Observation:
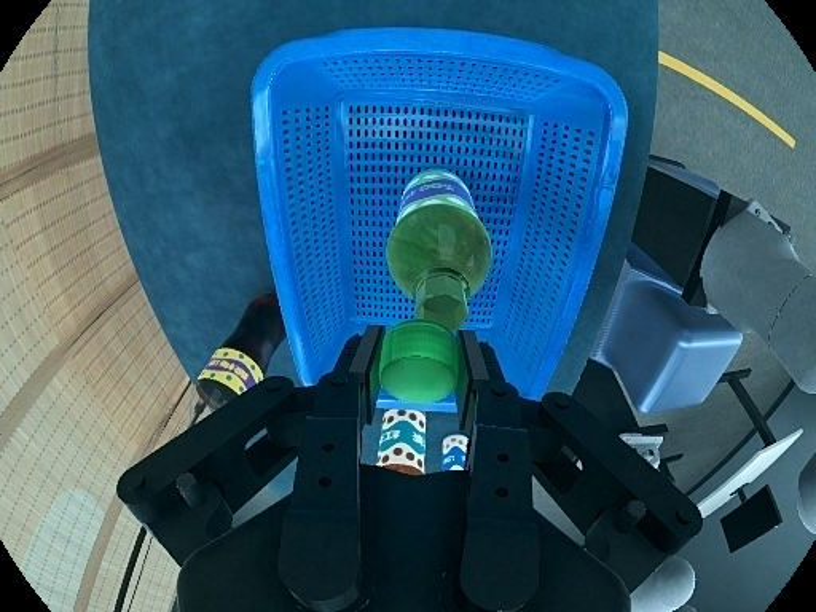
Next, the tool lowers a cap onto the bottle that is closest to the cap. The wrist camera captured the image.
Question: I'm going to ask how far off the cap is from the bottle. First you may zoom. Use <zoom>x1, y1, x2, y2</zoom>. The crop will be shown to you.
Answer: <zoom>350, 270, 510, 430</zoom>
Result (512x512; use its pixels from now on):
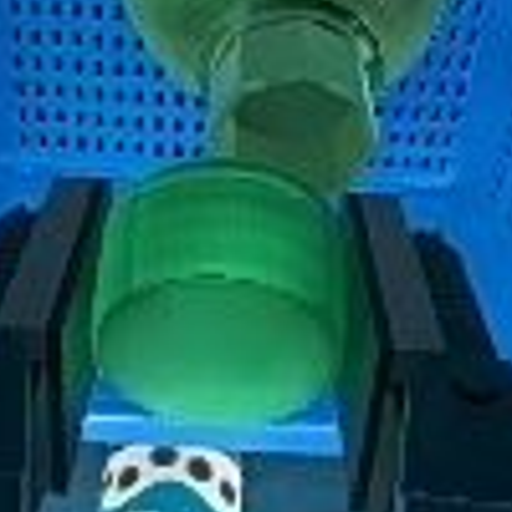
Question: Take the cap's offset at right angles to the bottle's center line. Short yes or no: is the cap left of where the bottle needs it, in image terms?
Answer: Yes
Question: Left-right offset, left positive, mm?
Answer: 9.3 mm
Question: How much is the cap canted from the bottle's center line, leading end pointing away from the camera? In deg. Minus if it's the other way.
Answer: -3
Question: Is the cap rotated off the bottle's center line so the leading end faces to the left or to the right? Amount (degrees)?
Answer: right, 1 deg
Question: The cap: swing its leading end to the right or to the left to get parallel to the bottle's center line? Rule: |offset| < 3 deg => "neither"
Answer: neither
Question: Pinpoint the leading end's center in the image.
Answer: x=223, y=248
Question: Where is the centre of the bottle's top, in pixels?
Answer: x=293, y=142
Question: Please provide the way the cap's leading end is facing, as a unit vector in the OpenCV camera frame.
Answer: [0.07, -0.62, 0.78]
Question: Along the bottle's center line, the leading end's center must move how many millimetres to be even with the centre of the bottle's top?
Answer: 24.0 mm
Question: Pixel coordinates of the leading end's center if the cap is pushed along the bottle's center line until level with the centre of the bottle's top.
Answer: x=229, y=137
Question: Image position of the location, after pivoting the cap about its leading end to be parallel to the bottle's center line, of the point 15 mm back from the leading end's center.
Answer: x=219, y=333
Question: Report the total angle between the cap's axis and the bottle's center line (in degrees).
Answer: 3 deg
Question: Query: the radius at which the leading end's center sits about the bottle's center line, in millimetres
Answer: 9.4 mm
